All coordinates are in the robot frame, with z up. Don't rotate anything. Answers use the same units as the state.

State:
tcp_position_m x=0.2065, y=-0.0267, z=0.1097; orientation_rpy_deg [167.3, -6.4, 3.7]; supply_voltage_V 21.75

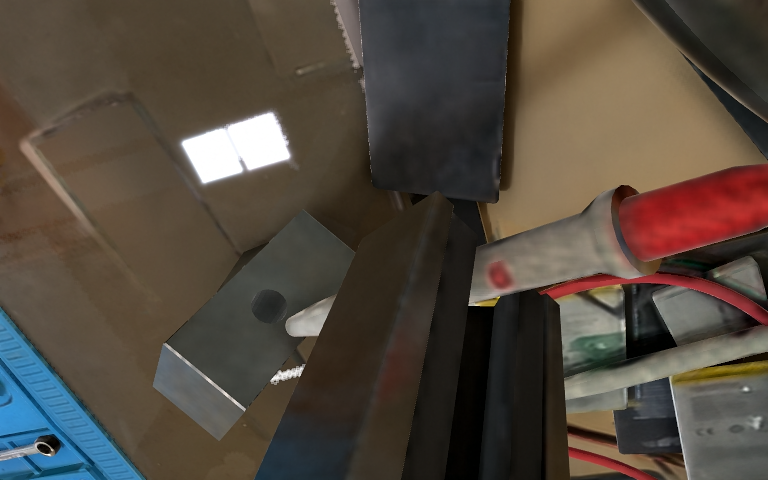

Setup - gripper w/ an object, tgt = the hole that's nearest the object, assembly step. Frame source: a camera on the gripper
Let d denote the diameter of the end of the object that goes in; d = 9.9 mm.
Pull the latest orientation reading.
[167.3, -6.4, 3.7]
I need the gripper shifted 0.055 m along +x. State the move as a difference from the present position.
x=0.0550, y=0.0000, z=0.0000
